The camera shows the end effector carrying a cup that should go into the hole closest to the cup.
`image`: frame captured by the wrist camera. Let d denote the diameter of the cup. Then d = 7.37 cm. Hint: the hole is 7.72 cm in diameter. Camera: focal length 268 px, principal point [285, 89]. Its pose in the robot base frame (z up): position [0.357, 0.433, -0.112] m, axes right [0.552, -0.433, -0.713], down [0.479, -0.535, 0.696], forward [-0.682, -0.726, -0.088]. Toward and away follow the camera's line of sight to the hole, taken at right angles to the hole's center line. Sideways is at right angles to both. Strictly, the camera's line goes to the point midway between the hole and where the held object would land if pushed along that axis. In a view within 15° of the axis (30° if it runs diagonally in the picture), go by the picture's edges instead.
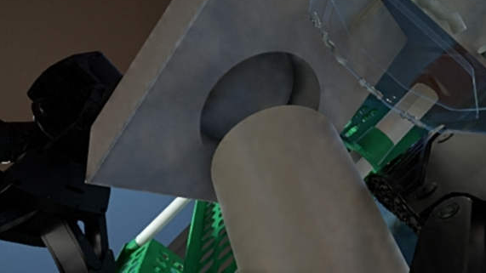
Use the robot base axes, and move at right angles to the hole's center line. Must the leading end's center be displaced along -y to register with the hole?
no
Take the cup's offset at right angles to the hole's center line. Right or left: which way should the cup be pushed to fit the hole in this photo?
It should be pushed to the right.
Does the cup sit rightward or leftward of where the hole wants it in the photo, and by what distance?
Leftward, 12.0 mm
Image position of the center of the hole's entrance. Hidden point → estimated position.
[266, 114]
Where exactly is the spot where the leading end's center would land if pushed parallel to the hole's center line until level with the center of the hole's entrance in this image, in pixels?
[264, 142]
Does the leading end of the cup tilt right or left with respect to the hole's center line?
right
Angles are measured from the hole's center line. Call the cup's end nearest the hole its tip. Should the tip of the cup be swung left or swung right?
It should be swung left.
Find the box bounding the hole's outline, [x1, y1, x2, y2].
[199, 51, 320, 169]
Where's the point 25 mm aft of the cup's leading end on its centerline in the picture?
[293, 196]
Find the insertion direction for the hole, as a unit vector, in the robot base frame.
[-0.99, -0.12, 0.00]
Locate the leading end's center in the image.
[279, 162]
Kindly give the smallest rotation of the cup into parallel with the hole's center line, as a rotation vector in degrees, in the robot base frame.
[-1, 10, -8]
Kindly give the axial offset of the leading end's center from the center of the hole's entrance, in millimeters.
19.3
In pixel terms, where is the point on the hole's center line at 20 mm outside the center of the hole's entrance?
[283, 133]
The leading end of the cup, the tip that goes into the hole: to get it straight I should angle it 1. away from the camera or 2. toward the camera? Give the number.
2
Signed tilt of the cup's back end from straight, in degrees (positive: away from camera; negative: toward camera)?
-7.4°
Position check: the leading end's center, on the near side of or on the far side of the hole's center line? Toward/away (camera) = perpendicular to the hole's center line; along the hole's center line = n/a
far side
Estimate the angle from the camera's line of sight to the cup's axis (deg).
44.6
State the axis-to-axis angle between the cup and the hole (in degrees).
12.7
